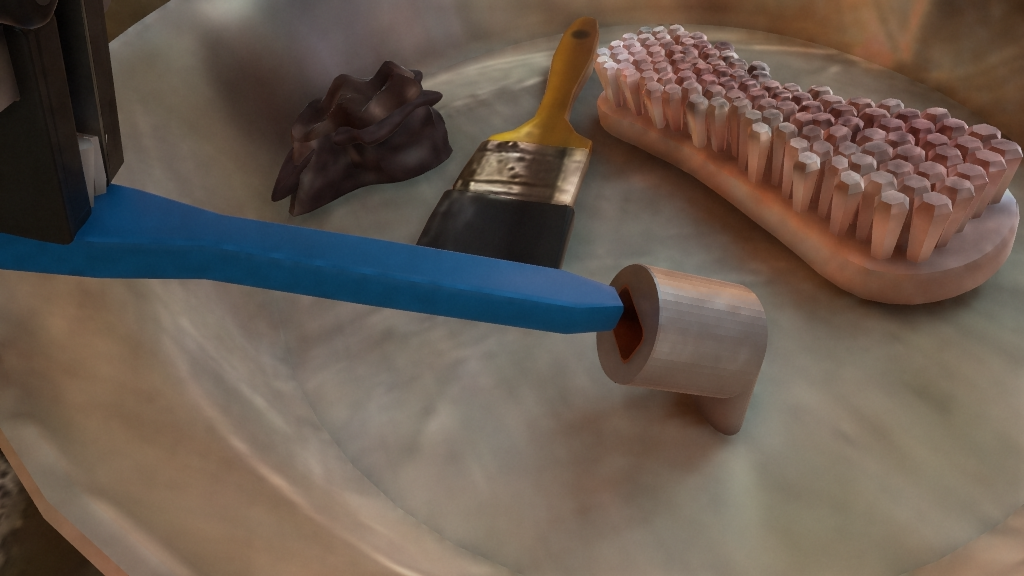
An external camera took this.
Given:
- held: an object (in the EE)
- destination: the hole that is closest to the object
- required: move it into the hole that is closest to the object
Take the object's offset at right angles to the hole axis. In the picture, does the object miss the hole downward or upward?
It misses upward in the picture.

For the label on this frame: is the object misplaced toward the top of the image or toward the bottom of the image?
Top

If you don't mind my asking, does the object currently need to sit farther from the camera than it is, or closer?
farther

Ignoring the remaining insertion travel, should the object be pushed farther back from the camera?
Yes.

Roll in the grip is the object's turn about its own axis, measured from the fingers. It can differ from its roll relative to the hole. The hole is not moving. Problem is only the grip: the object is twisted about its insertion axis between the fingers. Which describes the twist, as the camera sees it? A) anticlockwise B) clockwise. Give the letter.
A

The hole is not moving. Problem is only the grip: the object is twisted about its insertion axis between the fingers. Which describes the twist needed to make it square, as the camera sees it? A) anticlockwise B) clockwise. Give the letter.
B

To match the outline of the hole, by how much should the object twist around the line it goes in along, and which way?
Clockwise, 9°.

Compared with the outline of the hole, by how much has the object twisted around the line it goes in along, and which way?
Anticlockwise, 9°.

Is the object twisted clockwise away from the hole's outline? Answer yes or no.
No
